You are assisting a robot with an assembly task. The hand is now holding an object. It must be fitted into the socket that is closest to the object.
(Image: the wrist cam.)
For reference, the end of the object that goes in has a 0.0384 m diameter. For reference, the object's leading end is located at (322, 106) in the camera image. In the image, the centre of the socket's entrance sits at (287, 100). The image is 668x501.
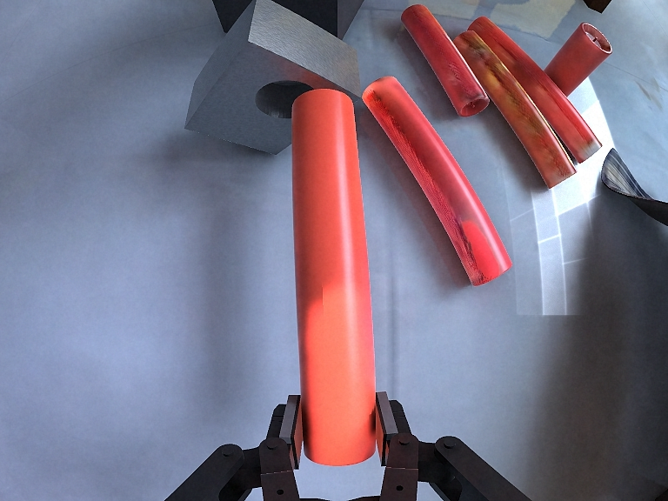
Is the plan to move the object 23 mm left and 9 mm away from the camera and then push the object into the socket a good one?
Yes. It's already straight, so go ahead.
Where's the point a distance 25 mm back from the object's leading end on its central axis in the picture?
(323, 140)
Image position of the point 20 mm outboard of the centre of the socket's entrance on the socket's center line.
(286, 124)
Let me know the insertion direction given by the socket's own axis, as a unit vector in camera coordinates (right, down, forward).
[-0.03, -0.98, 0.19]
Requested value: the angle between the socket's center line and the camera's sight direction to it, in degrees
52
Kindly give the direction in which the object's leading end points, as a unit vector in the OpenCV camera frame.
[-0.04, -0.98, 0.19]
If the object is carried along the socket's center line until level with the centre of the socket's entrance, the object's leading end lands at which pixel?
(322, 92)
